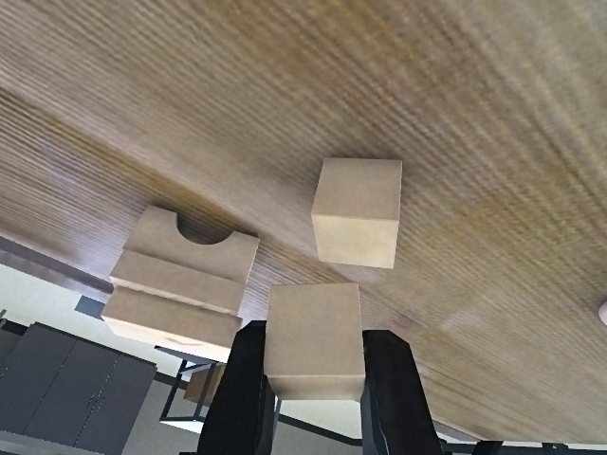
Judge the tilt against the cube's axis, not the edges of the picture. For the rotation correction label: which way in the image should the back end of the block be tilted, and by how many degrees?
Left, 10°
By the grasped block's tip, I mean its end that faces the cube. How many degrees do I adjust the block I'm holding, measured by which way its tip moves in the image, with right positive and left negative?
10°
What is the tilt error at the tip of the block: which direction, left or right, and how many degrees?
Left, 10°
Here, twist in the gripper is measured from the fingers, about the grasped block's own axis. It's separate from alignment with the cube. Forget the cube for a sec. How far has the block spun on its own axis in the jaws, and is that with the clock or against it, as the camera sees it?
5 degrees against the clock
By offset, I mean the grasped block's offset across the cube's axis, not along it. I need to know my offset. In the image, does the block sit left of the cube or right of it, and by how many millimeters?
Left of it, 10.0 mm
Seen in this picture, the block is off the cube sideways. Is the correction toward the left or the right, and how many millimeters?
Toward the right, 10.0 mm
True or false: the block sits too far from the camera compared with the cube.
True
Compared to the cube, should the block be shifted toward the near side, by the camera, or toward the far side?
Toward the near side, 9.4 mm.
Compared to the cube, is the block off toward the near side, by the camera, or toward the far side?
Toward the far side, 9.4 mm.
